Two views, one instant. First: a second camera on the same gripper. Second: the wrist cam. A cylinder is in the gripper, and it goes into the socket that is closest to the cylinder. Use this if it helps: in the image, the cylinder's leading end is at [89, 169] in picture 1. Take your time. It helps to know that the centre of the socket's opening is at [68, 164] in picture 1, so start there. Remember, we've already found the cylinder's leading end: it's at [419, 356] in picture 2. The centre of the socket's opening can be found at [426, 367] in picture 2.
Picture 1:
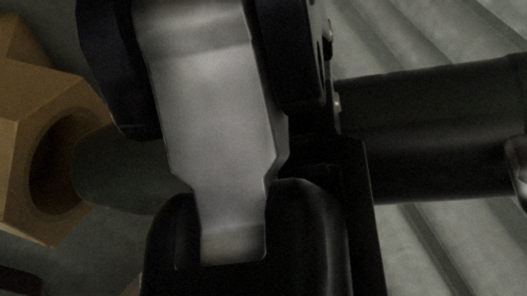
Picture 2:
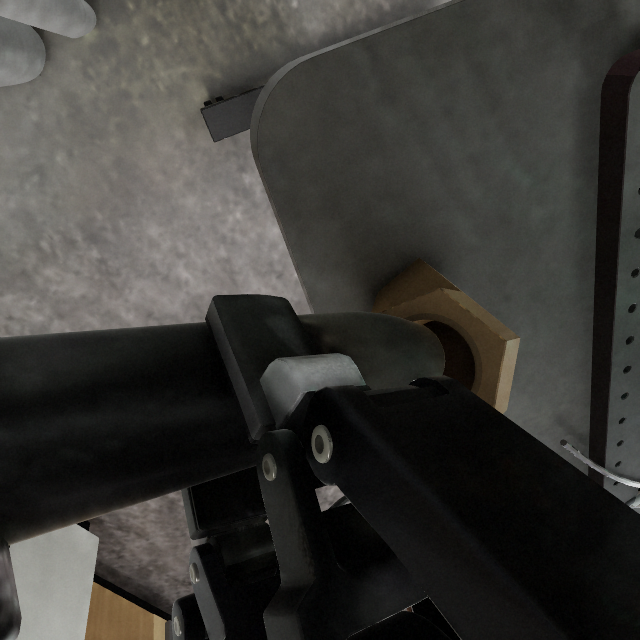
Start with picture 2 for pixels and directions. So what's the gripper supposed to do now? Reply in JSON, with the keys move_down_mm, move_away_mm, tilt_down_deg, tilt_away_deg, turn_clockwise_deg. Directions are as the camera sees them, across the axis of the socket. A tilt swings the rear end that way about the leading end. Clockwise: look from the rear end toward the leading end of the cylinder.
{"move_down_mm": 4.5, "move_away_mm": 0.3, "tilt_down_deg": 1, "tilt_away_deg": -20, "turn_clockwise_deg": 0}
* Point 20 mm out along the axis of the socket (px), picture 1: [117, 179]
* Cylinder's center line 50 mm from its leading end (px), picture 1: [222, 155]
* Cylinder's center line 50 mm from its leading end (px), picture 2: [316, 377]
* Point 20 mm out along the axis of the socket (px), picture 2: [408, 372]
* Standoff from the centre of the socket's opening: 0.0056 m
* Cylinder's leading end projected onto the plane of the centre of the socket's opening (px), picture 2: [423, 355]
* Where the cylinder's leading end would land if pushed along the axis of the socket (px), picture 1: [76, 165]
